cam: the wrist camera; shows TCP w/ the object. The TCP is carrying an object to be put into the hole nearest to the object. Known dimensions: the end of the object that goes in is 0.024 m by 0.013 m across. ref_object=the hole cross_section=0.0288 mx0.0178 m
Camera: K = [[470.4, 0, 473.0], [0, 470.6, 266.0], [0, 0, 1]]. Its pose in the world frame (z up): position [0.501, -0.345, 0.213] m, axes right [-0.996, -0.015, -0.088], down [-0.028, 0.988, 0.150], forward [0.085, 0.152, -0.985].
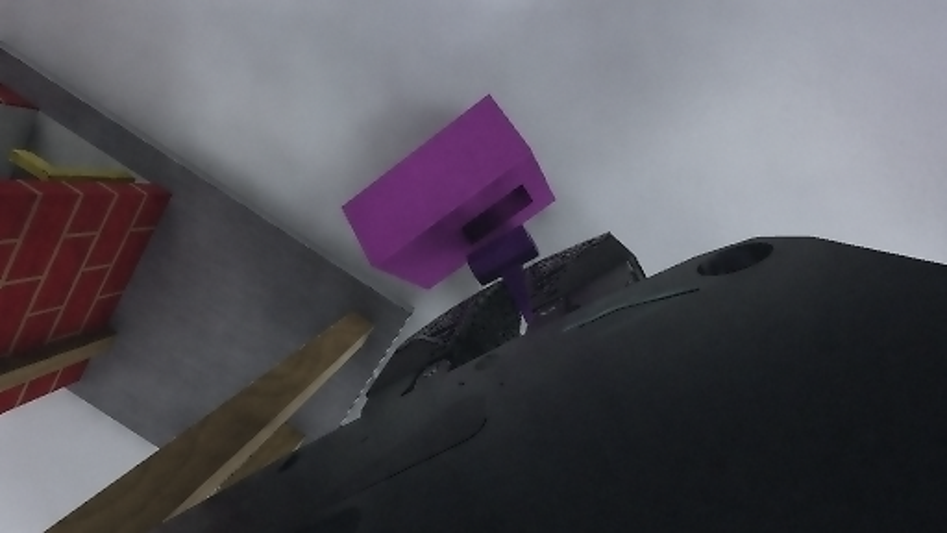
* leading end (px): (494, 240)
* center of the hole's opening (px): (495, 216)
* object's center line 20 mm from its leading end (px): (521, 287)
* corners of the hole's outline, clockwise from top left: (454, 232), (522, 183), (533, 201), (471, 246)
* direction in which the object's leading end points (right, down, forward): [-0.48, -0.87, 0.06]
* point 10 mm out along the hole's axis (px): (509, 238)
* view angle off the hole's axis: 65°
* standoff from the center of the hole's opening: 4.9 mm
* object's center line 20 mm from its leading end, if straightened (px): (523, 283)
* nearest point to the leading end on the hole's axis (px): (502, 227)
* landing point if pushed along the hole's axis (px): (488, 230)
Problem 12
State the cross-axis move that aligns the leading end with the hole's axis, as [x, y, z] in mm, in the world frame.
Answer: [-2.7, -5.2, 5.3]
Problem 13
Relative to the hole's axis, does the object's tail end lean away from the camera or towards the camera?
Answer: away
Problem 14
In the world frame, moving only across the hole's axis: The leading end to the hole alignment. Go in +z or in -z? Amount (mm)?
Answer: +z, 5.3 mm
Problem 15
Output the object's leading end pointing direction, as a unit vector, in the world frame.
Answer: [0.51, -0.85, -0.15]
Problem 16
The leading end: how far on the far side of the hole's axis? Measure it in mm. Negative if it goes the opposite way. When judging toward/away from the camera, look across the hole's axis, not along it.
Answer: 6.3
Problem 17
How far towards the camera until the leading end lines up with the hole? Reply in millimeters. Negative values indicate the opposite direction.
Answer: 6.3
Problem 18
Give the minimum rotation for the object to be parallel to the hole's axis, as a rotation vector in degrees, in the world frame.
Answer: [15, 8, 5]
